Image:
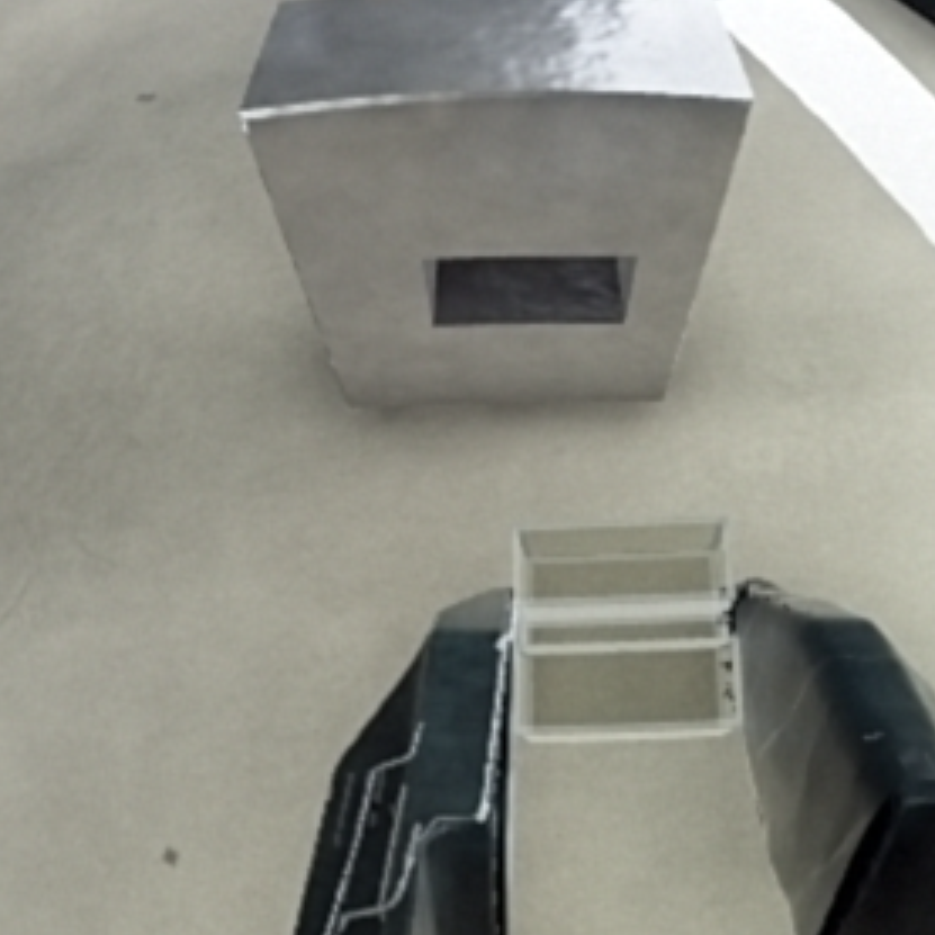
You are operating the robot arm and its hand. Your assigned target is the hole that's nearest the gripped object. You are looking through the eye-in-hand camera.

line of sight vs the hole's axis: 51°
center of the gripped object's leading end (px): (620, 537)
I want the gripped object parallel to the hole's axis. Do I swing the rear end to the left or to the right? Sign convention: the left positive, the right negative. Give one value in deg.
-1
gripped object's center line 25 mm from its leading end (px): (627, 715)
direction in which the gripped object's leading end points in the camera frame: [0.00, -0.95, 0.32]
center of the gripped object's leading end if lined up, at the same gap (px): (537, 510)
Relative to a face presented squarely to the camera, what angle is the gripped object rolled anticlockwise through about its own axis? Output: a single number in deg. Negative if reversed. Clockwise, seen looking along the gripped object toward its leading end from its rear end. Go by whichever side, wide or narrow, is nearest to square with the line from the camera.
-1
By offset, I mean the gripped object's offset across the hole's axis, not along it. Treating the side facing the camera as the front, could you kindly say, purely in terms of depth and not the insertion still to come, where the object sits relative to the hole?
Behind it
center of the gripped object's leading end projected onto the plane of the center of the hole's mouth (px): (603, 333)
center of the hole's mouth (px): (529, 291)
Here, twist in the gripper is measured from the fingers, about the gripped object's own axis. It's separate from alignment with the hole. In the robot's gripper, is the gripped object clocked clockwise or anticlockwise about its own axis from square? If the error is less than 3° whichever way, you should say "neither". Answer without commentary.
anticlockwise
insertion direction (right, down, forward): [-0.01, -0.94, 0.34]
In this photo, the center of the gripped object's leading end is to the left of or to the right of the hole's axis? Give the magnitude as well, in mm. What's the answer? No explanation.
right, 11.0 mm
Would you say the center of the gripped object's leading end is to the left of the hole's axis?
no
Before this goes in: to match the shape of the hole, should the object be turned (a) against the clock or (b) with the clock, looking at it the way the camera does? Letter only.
b
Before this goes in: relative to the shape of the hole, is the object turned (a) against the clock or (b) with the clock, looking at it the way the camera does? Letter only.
a
